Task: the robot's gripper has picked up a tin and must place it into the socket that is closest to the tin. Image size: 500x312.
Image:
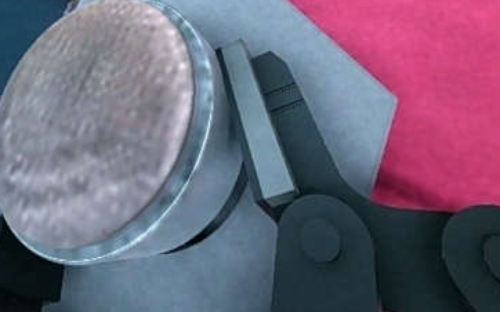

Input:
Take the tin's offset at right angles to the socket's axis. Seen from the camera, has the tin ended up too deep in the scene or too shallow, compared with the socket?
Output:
Too shallow
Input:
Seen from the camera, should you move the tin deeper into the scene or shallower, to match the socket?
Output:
Deeper
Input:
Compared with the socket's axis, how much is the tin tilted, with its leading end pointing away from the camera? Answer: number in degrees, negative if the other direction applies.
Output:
-2.1
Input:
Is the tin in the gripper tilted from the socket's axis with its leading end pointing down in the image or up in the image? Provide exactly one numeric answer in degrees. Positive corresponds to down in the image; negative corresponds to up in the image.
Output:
+4.2
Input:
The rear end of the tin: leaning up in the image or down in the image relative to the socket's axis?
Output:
Up
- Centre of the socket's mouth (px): (152, 130)
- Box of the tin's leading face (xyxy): [61, 35, 247, 255]
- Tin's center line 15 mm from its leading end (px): (114, 115)
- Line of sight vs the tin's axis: 32.6 degrees
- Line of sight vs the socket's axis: 28.9 degrees
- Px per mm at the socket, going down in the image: 3.4
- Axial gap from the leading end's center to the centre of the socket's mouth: 10 mm
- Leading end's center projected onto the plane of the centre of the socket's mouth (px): (159, 133)
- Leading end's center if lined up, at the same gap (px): (136, 125)
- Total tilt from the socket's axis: 4.7 degrees
